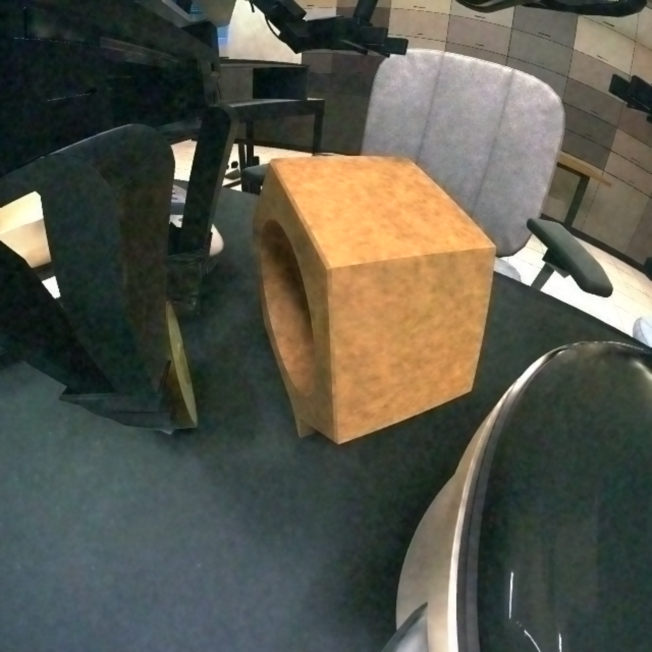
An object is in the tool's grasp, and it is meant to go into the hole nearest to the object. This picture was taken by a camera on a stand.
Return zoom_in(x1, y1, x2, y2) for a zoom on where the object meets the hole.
zoom_in(60, 130, 430, 500)
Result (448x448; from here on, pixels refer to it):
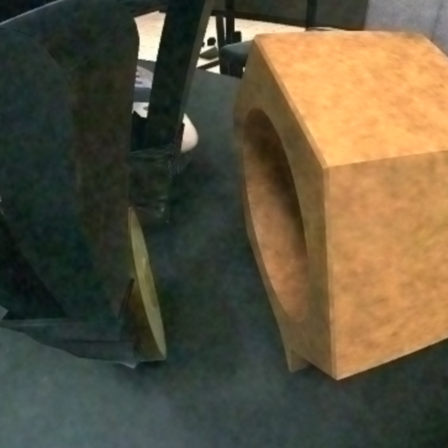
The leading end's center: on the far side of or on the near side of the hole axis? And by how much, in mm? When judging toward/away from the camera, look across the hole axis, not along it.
far side, 28.9 mm
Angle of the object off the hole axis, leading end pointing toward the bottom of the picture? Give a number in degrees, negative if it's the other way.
0
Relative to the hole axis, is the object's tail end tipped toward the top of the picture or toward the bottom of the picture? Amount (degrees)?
0°
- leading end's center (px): (151,281)
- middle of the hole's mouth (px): (269,214)
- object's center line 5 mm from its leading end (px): (135,284)
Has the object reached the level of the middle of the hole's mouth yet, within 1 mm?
no
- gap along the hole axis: 32.7 mm
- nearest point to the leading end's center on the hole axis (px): (128,245)
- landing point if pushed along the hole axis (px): (257,257)
